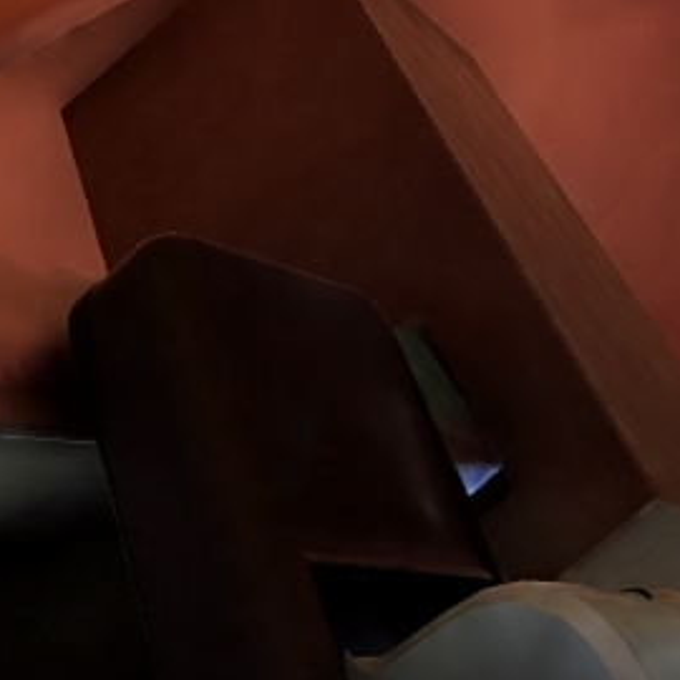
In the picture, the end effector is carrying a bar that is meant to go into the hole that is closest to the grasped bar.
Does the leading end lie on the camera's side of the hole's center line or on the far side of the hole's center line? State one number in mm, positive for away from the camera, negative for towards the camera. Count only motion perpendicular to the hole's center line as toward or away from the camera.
-5

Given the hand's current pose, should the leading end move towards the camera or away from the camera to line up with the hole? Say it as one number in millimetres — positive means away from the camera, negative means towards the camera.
5

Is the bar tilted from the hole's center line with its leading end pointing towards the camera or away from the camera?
away

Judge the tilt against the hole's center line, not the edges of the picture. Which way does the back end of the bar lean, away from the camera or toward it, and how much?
Toward the camera, 3 degrees.

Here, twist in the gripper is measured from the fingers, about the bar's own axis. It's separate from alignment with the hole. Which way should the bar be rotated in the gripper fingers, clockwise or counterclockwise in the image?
Clockwise

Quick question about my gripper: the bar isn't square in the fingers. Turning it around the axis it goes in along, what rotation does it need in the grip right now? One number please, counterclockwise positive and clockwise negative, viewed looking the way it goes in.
-6°

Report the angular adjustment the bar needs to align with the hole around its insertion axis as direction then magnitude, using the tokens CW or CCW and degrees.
CW 4

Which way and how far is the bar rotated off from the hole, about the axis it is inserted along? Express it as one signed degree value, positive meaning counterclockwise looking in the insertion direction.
+4°

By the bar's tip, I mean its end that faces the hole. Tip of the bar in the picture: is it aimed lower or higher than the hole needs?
higher

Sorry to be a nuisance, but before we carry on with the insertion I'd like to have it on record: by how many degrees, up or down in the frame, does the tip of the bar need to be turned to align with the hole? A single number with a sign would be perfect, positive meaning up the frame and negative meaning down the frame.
-10°

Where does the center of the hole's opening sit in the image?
(398, 447)

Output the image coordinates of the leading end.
(425, 432)

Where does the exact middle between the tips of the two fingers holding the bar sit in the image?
(142, 385)

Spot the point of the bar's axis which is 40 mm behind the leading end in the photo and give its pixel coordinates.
(40, 400)

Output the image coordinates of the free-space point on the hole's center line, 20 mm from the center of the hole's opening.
(253, 388)

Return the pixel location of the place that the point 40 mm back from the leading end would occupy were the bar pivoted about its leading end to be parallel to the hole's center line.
(69, 277)

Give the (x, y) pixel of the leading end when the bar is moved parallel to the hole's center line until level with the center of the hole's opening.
(447, 442)

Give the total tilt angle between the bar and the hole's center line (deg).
10°
